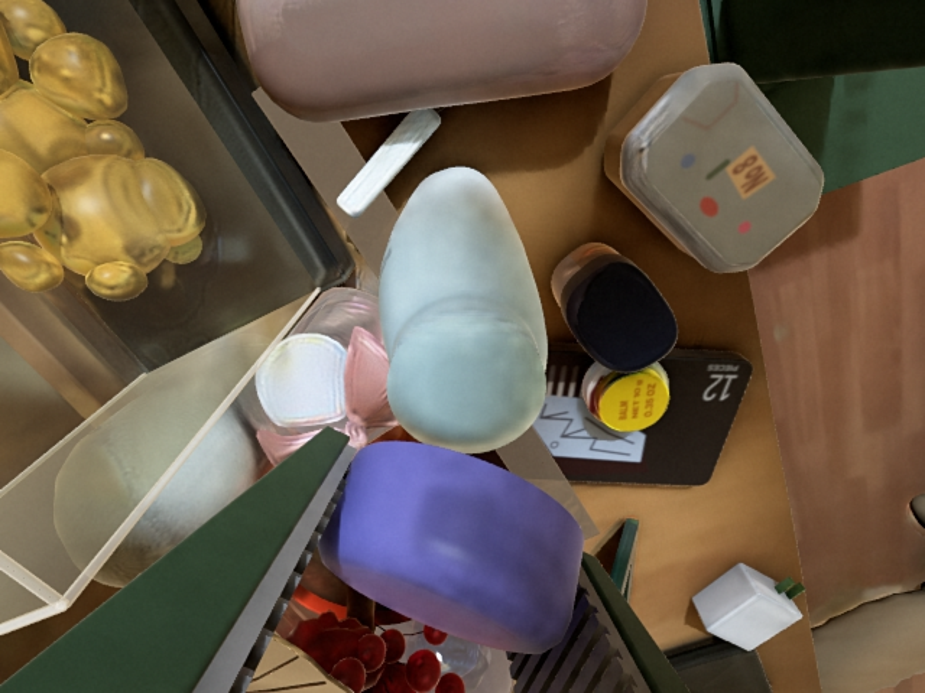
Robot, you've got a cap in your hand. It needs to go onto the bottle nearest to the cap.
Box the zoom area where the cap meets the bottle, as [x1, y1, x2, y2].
[200, 193, 700, 693]
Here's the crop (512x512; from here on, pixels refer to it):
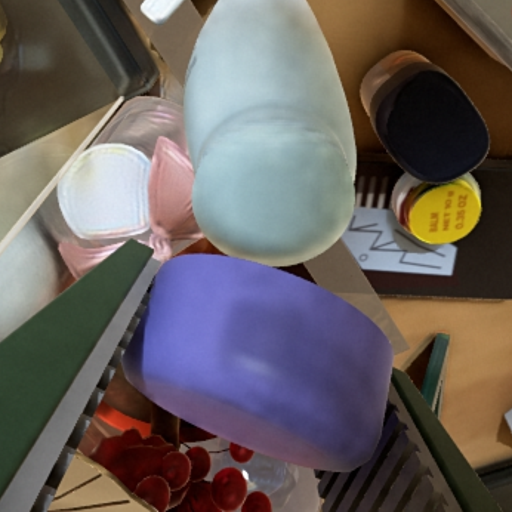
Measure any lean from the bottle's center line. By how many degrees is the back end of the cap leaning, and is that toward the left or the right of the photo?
20°, toward the left.
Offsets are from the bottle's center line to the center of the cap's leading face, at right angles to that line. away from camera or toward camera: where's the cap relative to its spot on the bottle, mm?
away from camera, 3.4 mm
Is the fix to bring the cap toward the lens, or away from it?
Toward the lens, 3.4 mm.
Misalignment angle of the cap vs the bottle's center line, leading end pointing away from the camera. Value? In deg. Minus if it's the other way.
-24
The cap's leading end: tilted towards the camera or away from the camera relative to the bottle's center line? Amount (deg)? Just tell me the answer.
towards, 24°
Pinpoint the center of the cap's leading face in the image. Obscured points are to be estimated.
(270, 320)
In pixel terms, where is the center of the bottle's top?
(273, 202)
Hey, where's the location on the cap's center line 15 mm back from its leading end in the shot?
(238, 412)
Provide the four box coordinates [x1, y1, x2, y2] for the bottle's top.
[191, 127, 354, 266]
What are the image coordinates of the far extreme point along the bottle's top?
(274, 267)
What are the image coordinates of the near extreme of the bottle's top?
(272, 126)
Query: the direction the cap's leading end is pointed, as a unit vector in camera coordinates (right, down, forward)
[0.33, -0.73, 0.60]
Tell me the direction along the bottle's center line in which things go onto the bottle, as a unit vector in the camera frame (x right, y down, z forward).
[-0.01, -0.45, 0.89]
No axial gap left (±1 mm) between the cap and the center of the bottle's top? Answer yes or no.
no
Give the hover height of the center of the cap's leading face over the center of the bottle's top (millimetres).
32.6 mm
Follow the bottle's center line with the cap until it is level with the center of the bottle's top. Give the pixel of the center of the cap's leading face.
(269, 215)
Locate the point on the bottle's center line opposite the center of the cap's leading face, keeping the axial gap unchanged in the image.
(275, 306)
